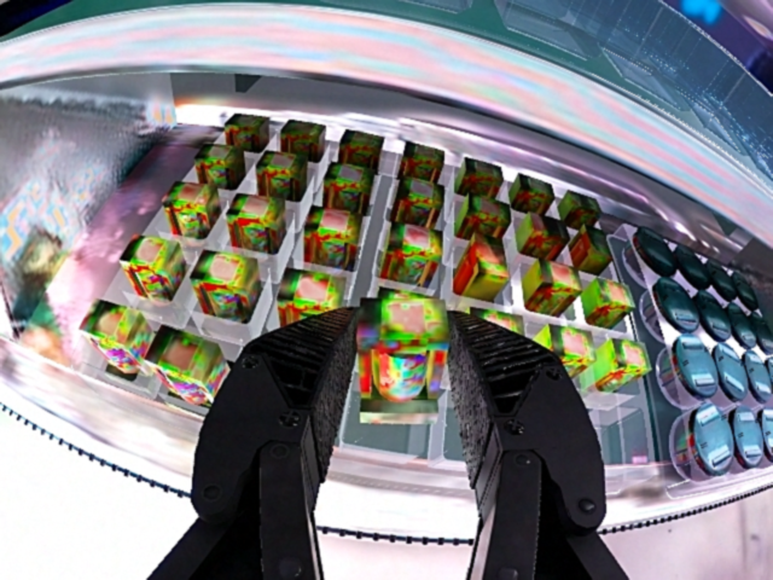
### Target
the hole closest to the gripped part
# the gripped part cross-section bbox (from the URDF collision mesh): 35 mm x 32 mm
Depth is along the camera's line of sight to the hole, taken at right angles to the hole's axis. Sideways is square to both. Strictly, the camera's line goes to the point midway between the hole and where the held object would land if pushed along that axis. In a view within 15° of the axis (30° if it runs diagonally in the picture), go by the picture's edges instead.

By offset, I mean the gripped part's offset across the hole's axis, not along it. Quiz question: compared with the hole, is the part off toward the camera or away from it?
Away from it
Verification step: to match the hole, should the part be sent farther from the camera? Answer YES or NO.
NO
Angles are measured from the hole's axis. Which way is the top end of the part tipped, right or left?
It's tipped left.
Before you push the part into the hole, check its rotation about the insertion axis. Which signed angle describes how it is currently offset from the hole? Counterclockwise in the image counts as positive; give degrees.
+6°
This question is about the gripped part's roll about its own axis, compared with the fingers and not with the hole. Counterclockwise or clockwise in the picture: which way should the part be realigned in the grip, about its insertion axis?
clockwise
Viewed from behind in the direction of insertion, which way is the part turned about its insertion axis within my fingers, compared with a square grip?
Anticlockwise
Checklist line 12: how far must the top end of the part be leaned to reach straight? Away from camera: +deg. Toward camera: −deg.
-6°
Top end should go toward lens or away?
toward
